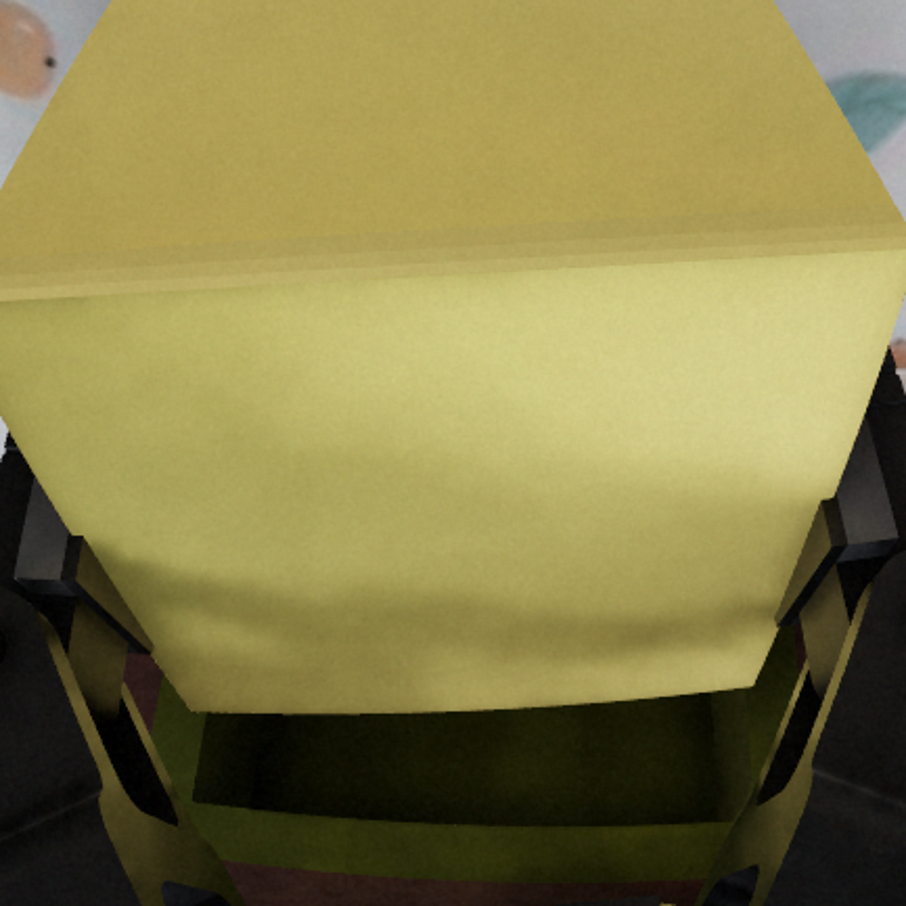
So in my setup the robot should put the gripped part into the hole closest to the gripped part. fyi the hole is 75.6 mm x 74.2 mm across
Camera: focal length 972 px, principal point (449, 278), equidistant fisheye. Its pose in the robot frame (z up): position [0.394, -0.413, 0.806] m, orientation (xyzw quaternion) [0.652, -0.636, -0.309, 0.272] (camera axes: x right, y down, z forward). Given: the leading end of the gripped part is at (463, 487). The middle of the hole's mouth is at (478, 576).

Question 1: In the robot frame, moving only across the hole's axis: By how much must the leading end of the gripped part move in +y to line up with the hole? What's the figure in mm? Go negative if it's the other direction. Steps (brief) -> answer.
Move right ≈ 0.4 mm, along [0.08, -0.98, -0.17]
Move away from the camera ≈ -9.3 mm, along [-0.01, 0.17, -0.99]
y: 0.4 × -0.98 + -9.3 × 0.17 = -2.0 mm
Final answer: -2.0

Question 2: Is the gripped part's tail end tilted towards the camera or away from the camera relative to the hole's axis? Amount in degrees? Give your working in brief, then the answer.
Leading end at (463, 487)
50 mm back along its center line: (433, 207)
If it were straight, that would be at (429, 244)
The difference has a component of 38.3 px away from the camera
At about 6.8 px/mm, that's 38.3 / 6.8 = 5.6 mm
Its tail end leans asin(5.6 / 50) = 6° that way, so its leading end points towards the camera
Final answer: away, 6°

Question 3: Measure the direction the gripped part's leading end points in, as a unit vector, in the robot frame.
[-0.99, -0.08, 0.11]

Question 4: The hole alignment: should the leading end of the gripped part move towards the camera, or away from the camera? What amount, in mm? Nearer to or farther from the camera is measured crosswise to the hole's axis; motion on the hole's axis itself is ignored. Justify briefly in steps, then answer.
Leading end at (463, 487), hole at (478, 576)
Gap along the axis ≈ 10.6 mm
Pushed straight in, it lands at (468, 521)
Its miss has a component of 55.4 px away from the camera
Scale that way ≈ 5.97 px/mm
Offset = 55.4 / 5.97 = 9.3 mm
Final answer: towards, 9.3 mm

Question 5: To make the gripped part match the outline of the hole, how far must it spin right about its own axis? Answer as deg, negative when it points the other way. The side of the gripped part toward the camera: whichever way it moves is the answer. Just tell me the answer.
-4

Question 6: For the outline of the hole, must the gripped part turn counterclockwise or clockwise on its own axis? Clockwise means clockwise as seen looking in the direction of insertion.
clockwise

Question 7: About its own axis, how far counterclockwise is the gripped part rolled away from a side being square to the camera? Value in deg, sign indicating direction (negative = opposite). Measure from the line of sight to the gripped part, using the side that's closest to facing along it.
-4

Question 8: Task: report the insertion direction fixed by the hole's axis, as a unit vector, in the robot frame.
[-1.00, -0.08, 0.00]
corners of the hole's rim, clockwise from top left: (268, 372), (711, 369), (754, 819), (191, 802)
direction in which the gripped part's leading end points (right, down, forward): [0.07, 0.74, 0.66]
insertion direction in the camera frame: [0.08, 0.66, 0.74]
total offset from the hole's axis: 9.3 mm
